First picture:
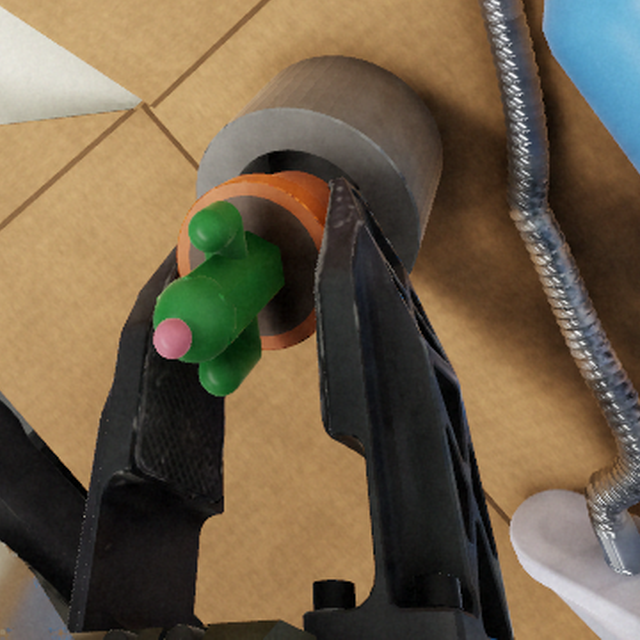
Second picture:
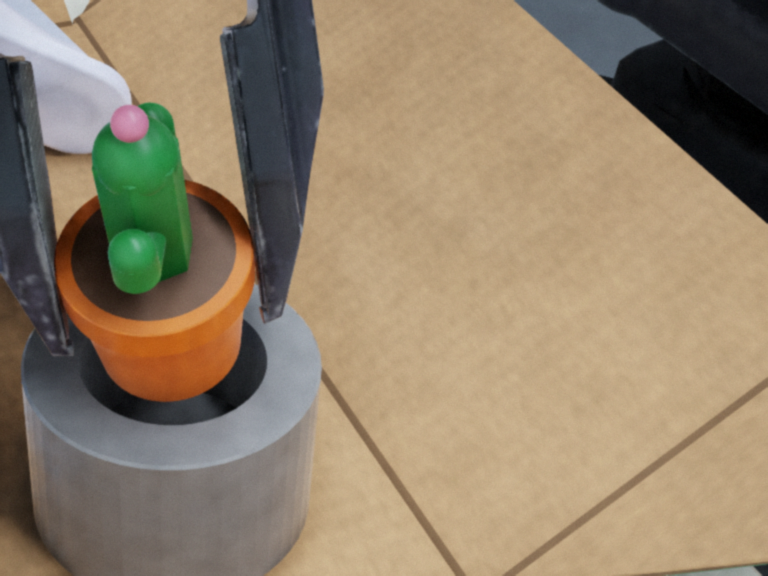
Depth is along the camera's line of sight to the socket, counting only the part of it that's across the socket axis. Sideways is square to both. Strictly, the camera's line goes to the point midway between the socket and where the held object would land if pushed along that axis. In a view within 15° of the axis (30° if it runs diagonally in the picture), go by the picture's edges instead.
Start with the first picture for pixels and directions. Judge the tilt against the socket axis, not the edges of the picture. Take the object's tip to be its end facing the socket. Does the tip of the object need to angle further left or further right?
Further left

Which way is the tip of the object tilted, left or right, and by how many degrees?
Right, 7 degrees

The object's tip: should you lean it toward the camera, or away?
toward

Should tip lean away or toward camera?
toward

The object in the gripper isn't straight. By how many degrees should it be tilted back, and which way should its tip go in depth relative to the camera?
14°, tip toward the camera
